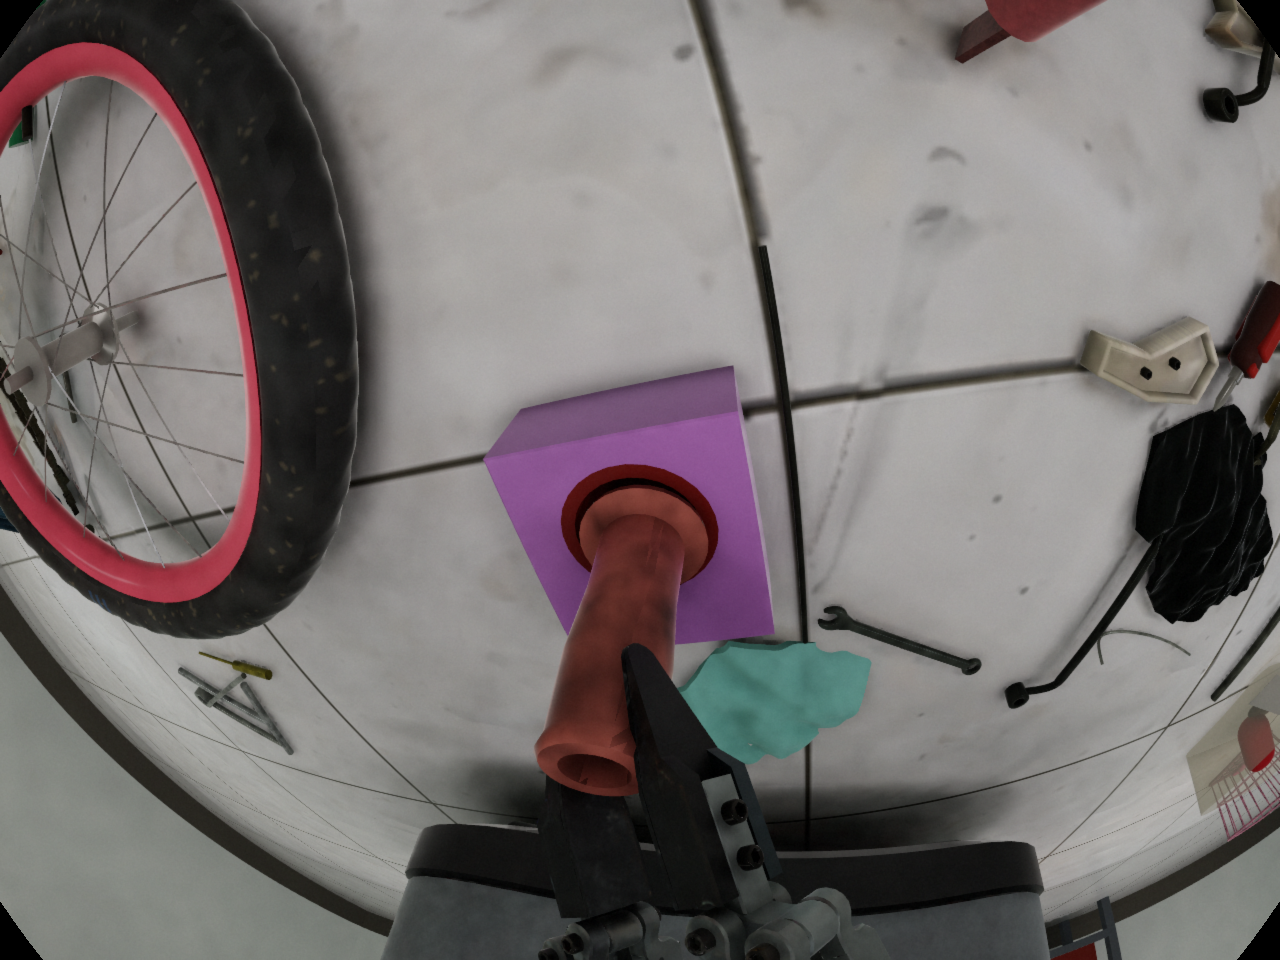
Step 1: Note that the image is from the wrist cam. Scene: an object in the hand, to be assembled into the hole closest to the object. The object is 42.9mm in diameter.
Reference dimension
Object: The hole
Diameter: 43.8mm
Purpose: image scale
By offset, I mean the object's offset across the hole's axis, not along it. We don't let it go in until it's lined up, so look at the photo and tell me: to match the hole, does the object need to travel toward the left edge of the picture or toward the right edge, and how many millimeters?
Toward the left edge, 2 mm
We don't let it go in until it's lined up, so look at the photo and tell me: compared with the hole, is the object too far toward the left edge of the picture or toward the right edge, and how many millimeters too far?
Toward the right edge, 2 mm
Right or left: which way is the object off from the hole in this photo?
It's off to the right.
